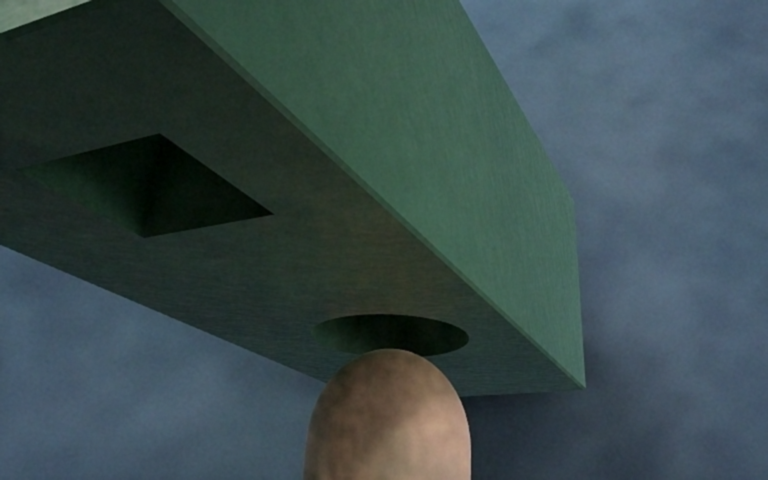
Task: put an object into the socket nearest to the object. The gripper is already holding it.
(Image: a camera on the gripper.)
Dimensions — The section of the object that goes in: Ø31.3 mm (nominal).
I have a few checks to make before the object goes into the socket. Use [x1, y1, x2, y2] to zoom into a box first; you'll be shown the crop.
[180, 120, 540, 480]
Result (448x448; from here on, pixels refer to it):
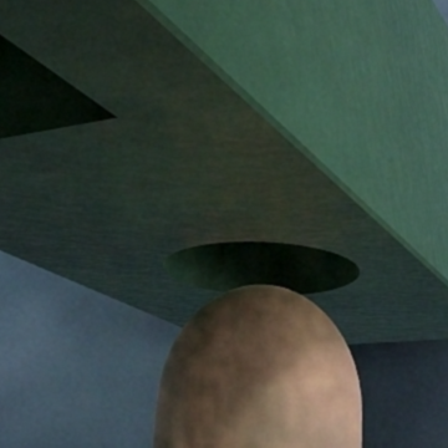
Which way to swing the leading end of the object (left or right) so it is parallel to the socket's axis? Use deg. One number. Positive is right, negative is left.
-1
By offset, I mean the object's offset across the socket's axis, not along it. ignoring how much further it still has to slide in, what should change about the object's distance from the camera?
make it farther
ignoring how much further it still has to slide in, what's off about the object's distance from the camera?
it's too close
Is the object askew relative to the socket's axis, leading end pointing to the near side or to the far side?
far side
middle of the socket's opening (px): [261, 271]
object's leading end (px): [264, 290]
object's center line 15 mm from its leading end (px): [260, 381]
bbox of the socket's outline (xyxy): [163, 241, 359, 295]
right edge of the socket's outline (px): [359, 274]
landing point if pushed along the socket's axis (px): [265, 265]
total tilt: 7°
